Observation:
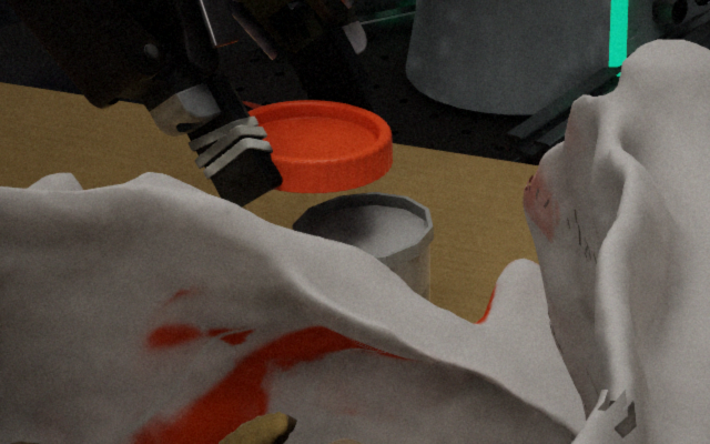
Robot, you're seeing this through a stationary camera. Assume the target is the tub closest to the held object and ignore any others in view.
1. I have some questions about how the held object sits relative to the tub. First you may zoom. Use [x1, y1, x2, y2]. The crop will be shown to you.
[120, 0, 540, 420]
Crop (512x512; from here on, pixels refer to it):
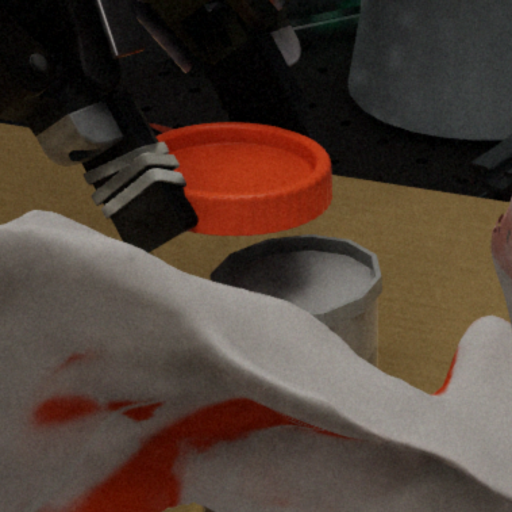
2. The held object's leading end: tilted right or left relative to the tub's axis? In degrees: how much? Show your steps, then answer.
Leading end at (232, 194)
10 mm back along its center line: (232, 158)
If it were straight, that would be at (228, 159)
The difference has a component of 4.4 px right
At about 3.92 px/mm, that's 4.4 / 3.92 = 1.1 mm
Its tail end leans asin(1.1 / 10) = 6° that way, so its leading end points left
Answer: 6 deg left
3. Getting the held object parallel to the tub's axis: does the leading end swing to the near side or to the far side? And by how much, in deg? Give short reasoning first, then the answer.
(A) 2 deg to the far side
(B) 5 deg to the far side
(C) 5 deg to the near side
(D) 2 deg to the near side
Leading end at (232, 194)
10 mm back along its center line: (232, 158)
If it were straight, that would be at (228, 159)
The difference has a component of 0.7 px to the far side
At about 1.67 px/mm, that's 0.7 / 1.67 = 0.4 mm
Its tail end leans asin(0.4 / 10) = 2° that way, so its leading end points to the near side
Answer: A
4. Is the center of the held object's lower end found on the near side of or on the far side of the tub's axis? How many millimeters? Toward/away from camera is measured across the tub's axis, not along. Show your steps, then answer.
Leading end at (232, 194), tub at (294, 275)
Gap along the axis ≈ 23.4 mm
Pushed straight on, it lands at (241, 274)
Its miss has a component of 6.2 px to the far side
Scale that way ≈ 1.8 px/mm
Offset = 6.2 / 1.8 = 3.4 mm
Answer: 3.4 mm to the far side
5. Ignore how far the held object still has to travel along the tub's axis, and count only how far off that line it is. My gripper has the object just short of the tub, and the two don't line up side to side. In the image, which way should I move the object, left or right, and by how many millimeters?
Right, 13.9 mm
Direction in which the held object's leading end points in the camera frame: [-0.02, 0.90, 0.43]
